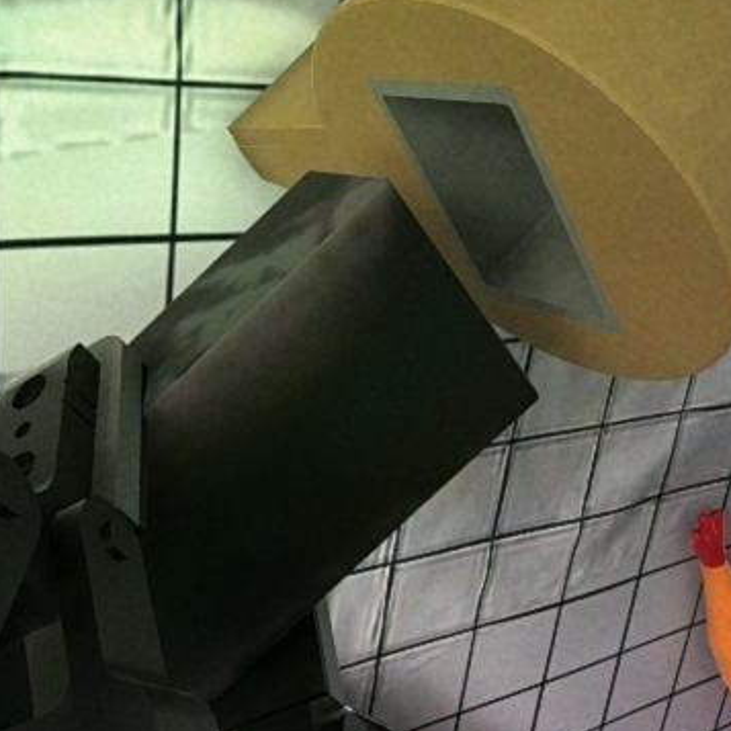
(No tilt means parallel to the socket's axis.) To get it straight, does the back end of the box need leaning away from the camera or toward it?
Toward the camera
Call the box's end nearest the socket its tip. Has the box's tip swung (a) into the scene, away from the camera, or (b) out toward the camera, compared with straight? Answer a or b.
b
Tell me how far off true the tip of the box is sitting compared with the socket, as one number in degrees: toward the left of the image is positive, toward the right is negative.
-3°
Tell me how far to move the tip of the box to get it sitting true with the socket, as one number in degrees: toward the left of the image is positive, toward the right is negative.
3°
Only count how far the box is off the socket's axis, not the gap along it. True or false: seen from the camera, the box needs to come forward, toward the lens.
False
